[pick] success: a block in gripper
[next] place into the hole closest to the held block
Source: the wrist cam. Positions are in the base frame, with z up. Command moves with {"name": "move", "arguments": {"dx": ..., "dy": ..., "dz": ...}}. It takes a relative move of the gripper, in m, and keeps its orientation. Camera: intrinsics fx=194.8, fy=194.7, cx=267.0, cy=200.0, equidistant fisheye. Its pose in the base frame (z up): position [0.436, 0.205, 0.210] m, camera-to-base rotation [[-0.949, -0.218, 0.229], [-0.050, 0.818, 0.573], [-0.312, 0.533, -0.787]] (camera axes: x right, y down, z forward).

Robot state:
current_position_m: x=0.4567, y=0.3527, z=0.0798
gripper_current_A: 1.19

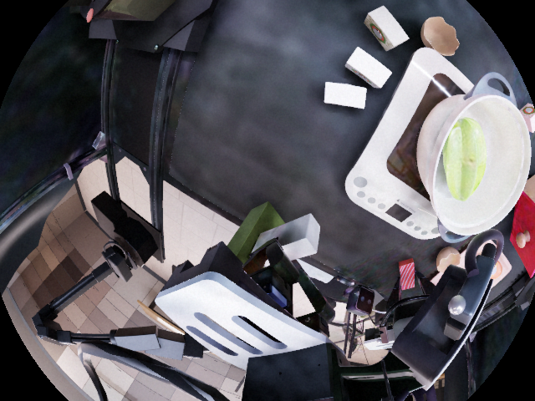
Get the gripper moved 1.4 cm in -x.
{"name": "move", "arguments": {"dx": -0.0140, "dy": 0.0000, "dz": 0.0000}}
